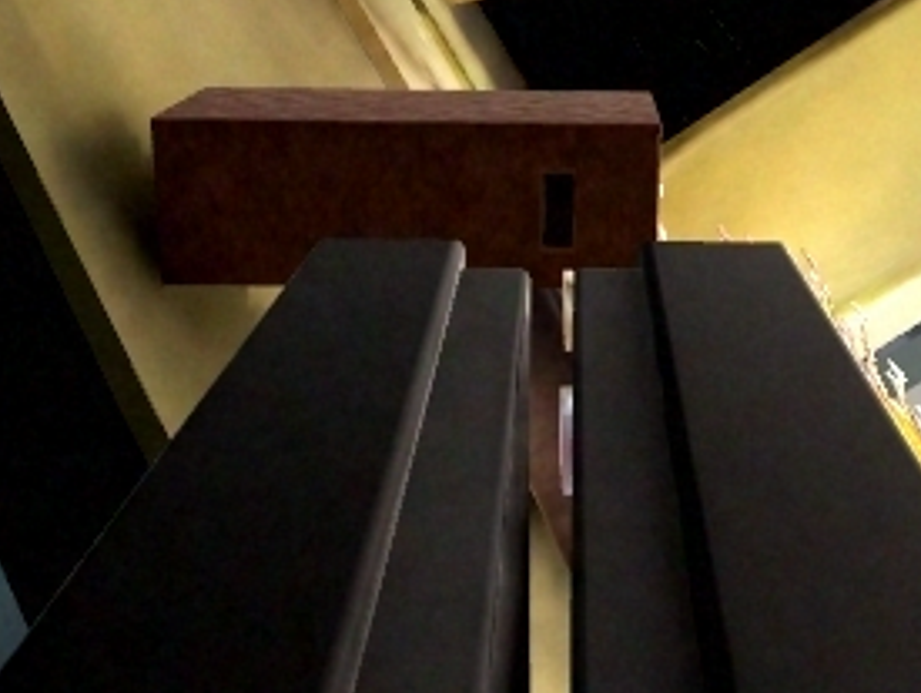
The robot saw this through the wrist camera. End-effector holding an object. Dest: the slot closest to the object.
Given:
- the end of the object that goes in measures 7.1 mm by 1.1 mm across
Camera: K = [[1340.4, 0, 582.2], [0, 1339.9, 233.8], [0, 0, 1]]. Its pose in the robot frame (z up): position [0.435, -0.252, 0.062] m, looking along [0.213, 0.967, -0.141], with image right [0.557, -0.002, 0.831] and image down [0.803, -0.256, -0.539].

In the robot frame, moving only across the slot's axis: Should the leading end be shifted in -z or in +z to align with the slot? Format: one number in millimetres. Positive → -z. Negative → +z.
0.5
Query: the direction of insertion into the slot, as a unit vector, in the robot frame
[0.00, 1.00, 0.00]
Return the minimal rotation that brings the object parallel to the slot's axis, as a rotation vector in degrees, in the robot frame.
[1, 0, 0]
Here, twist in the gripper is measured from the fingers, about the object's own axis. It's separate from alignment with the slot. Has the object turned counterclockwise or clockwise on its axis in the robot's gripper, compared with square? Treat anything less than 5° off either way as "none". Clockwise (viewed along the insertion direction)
none
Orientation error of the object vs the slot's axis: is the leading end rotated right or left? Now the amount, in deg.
left, 1°
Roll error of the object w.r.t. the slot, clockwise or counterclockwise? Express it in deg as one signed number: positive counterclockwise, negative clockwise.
1
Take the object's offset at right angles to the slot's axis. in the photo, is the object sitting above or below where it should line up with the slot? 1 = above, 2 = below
2
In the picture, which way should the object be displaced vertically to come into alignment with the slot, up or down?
Up
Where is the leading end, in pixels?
[568, 300]
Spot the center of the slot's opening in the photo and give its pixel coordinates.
[557, 210]
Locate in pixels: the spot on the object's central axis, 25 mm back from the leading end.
[571, 382]
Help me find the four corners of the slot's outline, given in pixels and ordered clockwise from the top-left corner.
[543, 173], [572, 173], [572, 246], [542, 246]
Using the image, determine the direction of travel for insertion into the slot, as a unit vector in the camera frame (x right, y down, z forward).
[0.00, -0.26, 0.97]
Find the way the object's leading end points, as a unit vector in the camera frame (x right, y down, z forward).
[-0.02, -0.25, 0.97]
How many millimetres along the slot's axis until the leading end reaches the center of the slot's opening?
Can't tell exactly when looking along the axis: roughly 31 to 50 mm. A look from the side would settle it.
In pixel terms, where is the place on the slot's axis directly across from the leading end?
[552, 286]
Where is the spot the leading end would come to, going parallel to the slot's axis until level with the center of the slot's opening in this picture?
[570, 222]
